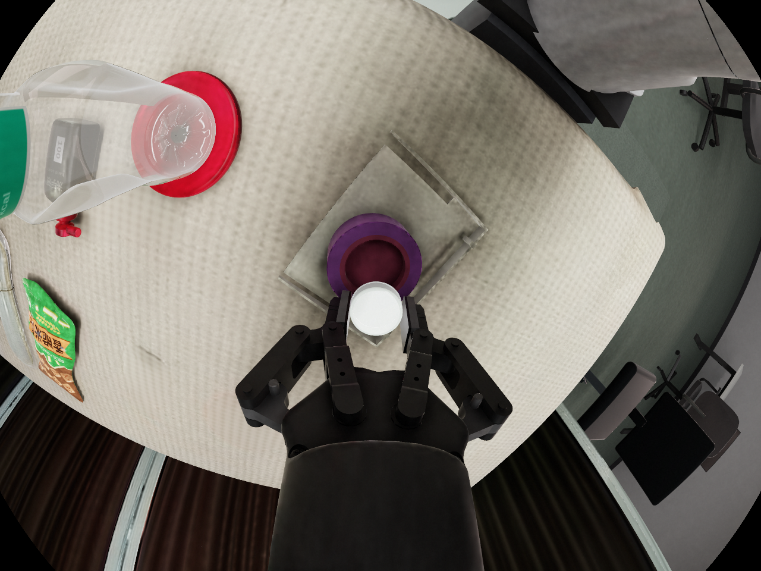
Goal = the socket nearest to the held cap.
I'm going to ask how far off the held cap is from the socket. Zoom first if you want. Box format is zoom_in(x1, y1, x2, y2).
zoom_in(250, 220, 460, 430)
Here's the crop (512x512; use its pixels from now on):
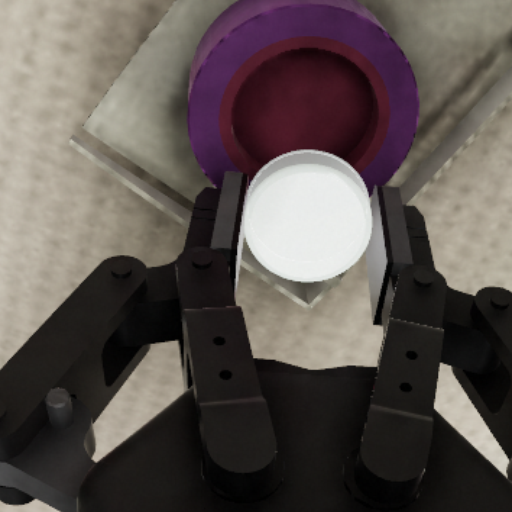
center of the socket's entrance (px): x=305, y=119
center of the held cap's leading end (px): x=307, y=208
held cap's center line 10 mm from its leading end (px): x=307, y=222
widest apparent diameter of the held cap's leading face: 124 px
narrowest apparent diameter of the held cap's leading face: 114 px
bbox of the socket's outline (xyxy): [230, 48, 378, 185]
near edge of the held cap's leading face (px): x=291, y=151
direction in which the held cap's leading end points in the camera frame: [-0.02, -0.33, 0.94]
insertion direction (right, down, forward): [-0.14, -0.44, 0.89]
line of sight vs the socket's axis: 24 degrees
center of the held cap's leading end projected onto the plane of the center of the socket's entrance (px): x=305, y=201
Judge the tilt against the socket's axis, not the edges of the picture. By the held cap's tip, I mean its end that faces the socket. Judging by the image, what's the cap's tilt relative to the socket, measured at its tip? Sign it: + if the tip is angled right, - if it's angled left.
5°
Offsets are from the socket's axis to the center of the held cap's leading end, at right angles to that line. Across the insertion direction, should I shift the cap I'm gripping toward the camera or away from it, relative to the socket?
I should shift it toward the camera.
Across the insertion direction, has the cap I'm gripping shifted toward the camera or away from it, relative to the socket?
It has shifted away from the camera.
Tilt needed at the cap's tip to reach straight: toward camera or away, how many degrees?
Toward, 9°
